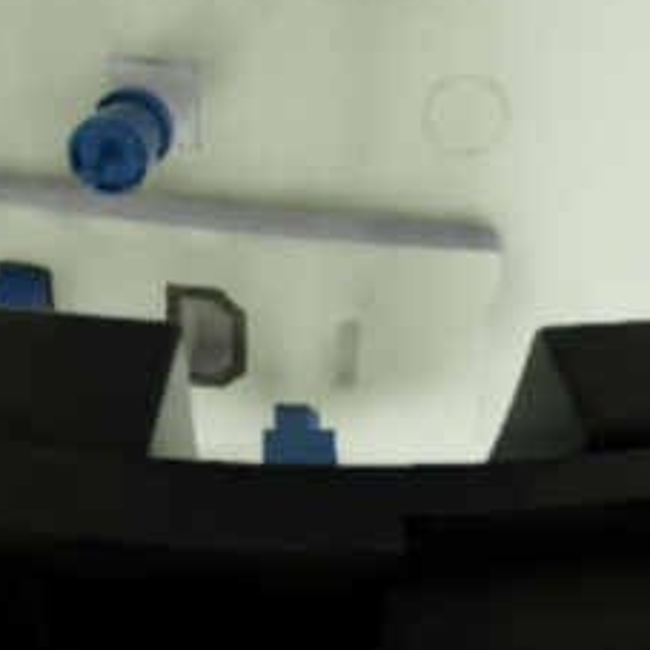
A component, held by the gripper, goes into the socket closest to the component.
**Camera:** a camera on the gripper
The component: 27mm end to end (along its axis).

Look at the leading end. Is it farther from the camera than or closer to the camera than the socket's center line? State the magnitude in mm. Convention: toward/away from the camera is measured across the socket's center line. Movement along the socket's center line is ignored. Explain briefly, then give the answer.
Leading end at (296, 438), socket at (206, 339)
Gap along the axis ≈ 13.0 mm
Pushed straight in, it lands at (304, 397)
Its miss has a component of 28.9 px farther from the camera
Scale that way ≈ 3.96 px/mm
Offset = 28.9 / 3.96 = 7.3 mm
Final answer: Farther, 7.3 mm
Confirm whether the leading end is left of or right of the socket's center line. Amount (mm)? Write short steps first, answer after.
Leading end at (296, 438), socket at (206, 339)
Gap along the axis ≈ 13.0 mm
Pushed straight in, it lands at (304, 397)
Its miss has a component of 110.9 px right
Scale that way ≈ 5.15 px/mm
Offset = 110.9 / 5.15 = 21.5 mm
Final answer: Right, 21.5 mm
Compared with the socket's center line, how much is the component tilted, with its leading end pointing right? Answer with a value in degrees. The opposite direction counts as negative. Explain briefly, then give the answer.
Leading end at (296, 438)
10 mm back along its center line: (297, 472)
If it were straight, that would be at (289, 473)
The difference has a component of 7.3 px right
At about 5.7 px/mm, that's 7.3 / 5.7 = 1.3 mm
Its rear end leans asin(1.3 / 10) = 7° that way, so its leading end points left
Final answer: -7
